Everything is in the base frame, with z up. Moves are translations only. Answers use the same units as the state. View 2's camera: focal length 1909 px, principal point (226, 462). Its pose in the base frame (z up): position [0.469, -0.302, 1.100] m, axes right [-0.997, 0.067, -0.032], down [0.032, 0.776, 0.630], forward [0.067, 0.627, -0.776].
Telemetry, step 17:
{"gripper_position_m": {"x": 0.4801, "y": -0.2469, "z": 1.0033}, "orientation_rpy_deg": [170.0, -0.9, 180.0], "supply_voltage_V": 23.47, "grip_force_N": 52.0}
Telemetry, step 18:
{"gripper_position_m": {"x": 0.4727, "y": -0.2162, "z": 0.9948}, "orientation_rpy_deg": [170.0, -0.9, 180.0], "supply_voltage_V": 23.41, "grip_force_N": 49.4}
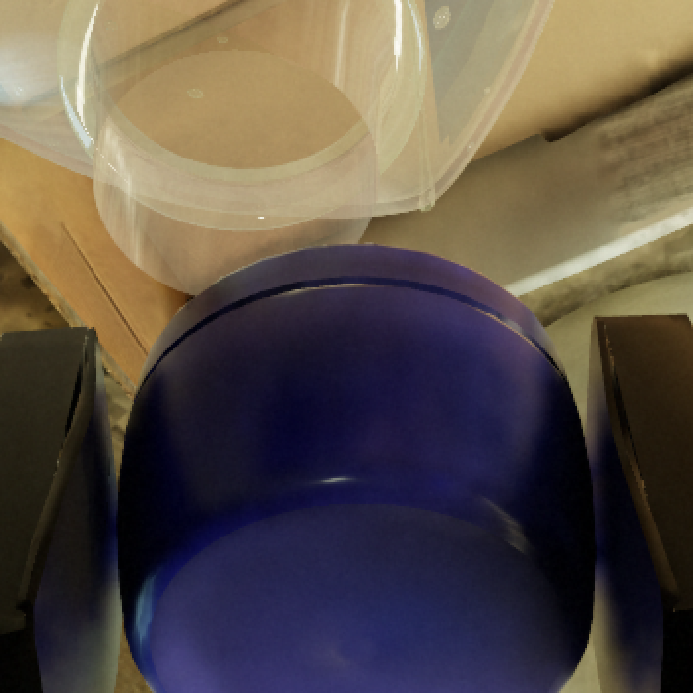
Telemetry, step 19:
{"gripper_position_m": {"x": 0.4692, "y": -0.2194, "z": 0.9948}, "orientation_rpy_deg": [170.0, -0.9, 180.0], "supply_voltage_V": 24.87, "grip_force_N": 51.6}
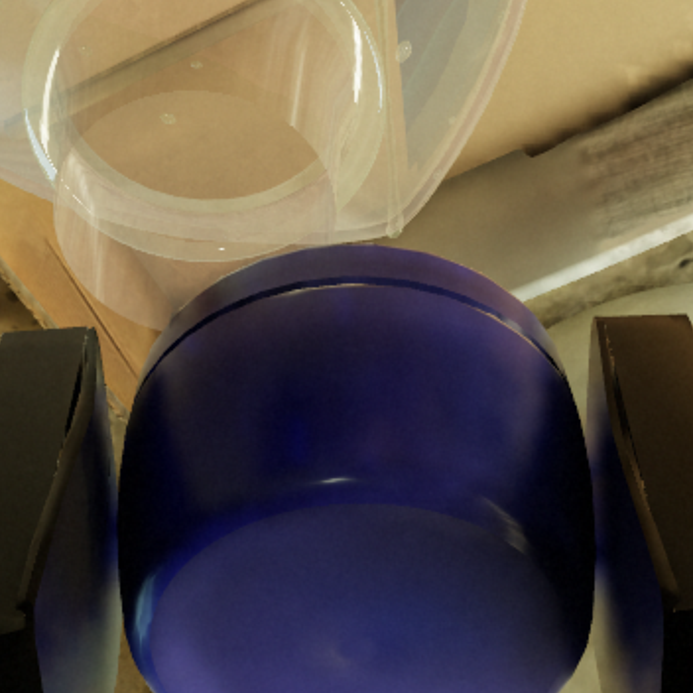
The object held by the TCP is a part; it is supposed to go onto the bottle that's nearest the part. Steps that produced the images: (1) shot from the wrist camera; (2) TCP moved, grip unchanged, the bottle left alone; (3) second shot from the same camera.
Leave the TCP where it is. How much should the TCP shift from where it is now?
{"x": 0.0000, "y": 0.0000, "z": 0.0000}
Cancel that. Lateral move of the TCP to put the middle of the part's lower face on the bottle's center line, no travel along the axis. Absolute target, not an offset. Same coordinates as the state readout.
{"x": 0.4812, "y": -0.2193, "z": 0.9948}
